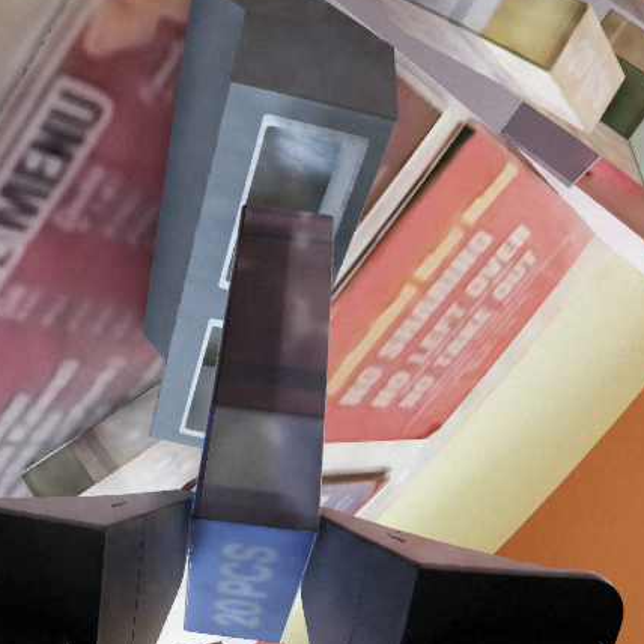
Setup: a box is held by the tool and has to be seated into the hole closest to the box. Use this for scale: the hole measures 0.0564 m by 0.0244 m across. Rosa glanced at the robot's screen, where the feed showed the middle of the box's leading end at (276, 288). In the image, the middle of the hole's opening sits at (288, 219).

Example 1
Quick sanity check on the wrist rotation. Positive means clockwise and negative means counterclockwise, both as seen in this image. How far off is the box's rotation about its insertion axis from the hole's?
-7°
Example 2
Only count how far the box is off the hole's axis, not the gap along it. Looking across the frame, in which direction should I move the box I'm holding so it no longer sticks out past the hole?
To the right.
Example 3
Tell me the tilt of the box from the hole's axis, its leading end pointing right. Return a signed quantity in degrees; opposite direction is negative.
-1
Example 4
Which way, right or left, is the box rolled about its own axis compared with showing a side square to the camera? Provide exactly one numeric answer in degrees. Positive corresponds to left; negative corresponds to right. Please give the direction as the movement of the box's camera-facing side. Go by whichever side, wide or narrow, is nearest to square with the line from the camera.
-2
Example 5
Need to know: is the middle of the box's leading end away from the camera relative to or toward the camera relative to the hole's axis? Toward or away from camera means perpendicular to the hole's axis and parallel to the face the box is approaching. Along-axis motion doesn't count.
away
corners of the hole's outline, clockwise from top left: (267, 124), (362, 147), (306, 299), (224, 281)
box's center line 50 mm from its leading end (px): (259, 447)
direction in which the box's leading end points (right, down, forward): [0.13, -0.67, 0.73]
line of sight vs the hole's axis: 40°
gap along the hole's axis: 18.0 mm
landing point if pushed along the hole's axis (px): (282, 242)
